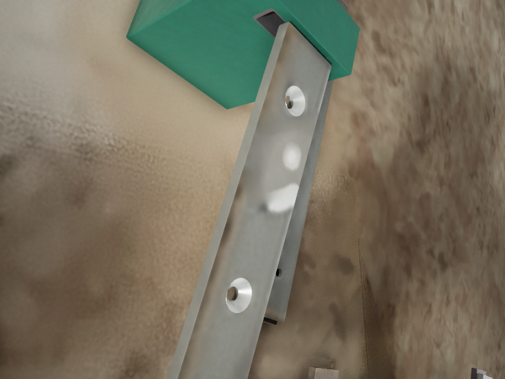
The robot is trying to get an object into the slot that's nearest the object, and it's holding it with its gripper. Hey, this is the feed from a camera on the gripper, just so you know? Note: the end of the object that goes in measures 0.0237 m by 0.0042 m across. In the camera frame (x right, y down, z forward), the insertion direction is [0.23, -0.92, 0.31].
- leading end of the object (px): (306,45)
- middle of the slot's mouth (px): (291,41)
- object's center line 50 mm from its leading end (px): (264,188)
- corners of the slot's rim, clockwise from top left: (255,19), (273,10), (324,61), (306,67)
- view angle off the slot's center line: 53°
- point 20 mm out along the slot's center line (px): (278,93)
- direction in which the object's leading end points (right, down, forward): [0.28, -0.92, 0.28]
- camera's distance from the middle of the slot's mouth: 15.4 cm
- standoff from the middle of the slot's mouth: 2 mm
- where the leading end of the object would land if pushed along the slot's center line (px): (307,41)
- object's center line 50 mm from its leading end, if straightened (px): (272,189)
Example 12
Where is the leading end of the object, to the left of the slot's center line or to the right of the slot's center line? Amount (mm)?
right, 5 mm
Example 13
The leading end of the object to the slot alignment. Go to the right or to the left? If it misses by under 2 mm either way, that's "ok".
left
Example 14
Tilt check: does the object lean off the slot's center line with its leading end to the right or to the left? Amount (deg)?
right, 3°
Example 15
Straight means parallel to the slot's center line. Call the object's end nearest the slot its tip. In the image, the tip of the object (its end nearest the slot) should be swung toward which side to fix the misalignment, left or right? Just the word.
left
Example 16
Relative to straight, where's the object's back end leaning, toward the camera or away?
It's leaning away from the camera.
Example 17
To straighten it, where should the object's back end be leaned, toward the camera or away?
It should be leaned toward the camera.
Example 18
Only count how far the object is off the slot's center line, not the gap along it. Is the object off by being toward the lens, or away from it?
Toward the lens, 2 mm.
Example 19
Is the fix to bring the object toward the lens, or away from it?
Away from the lens, 2 mm.
